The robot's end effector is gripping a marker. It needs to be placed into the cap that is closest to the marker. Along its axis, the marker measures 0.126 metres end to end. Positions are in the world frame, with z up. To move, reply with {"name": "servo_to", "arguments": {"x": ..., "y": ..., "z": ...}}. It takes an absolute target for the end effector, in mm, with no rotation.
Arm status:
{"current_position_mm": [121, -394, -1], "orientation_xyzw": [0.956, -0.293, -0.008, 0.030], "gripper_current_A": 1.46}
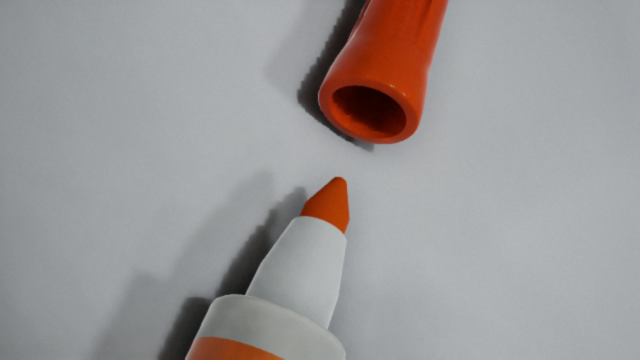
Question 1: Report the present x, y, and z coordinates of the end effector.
[121, -394, -1]

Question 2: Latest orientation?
[0.956, -0.293, -0.008, 0.030]

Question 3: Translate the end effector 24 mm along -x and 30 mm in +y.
{"name": "servo_to", "arguments": {"x": 97, "y": -364, "z": -1}}
